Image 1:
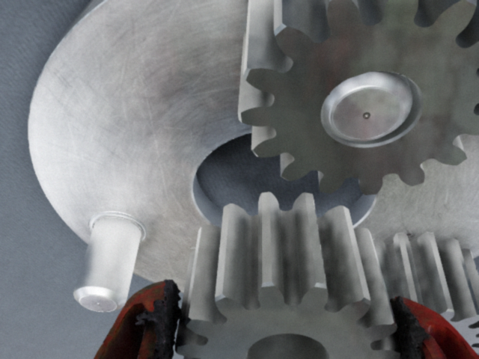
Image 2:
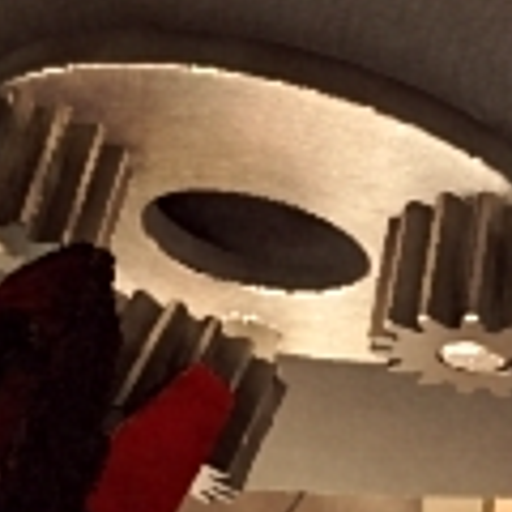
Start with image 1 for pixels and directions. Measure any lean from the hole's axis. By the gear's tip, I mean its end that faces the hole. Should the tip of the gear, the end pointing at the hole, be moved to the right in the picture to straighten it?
Yes

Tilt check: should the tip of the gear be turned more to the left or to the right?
right

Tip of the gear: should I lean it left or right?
Right.

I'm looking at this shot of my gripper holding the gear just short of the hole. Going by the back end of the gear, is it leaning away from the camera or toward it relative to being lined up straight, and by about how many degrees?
Toward the camera, 13°

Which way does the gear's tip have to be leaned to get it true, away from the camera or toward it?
Toward

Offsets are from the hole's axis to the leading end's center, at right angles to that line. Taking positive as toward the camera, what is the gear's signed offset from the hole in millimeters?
+7.5 mm
